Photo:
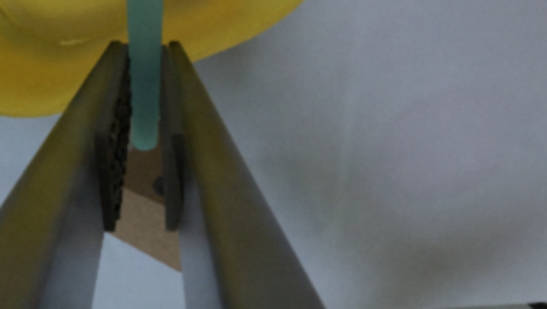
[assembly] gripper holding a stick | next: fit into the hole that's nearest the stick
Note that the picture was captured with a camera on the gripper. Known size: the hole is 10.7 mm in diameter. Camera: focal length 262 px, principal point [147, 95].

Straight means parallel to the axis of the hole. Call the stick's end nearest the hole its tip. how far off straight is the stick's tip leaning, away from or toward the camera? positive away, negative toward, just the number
+2°
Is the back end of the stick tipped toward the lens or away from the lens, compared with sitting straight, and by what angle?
Toward the lens, 2°
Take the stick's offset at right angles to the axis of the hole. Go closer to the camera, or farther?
Farther.
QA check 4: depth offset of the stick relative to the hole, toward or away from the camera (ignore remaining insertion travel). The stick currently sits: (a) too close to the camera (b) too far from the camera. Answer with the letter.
a
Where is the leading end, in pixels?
[145, 142]
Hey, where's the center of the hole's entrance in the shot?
[166, 185]
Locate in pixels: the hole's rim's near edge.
[166, 195]
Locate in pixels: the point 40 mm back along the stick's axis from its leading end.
[144, 37]
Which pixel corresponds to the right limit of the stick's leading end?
[157, 143]
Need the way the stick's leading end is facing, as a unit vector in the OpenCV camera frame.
[0.00, 0.87, 0.49]
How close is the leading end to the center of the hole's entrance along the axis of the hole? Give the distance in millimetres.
31.6 mm
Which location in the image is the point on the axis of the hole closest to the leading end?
[170, 128]
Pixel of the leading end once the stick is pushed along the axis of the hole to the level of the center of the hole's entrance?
[144, 202]
